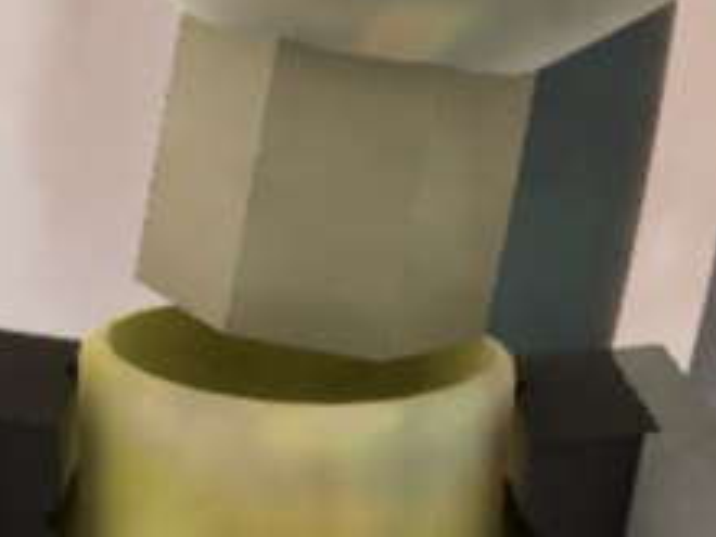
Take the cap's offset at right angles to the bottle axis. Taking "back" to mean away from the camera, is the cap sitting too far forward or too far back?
too far forward
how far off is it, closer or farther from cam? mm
closer, 2 mm
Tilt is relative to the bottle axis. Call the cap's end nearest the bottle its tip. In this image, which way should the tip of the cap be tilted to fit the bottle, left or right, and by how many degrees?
Right, 8 degrees
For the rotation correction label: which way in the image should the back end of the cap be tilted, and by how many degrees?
Left, 8°
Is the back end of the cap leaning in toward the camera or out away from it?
toward
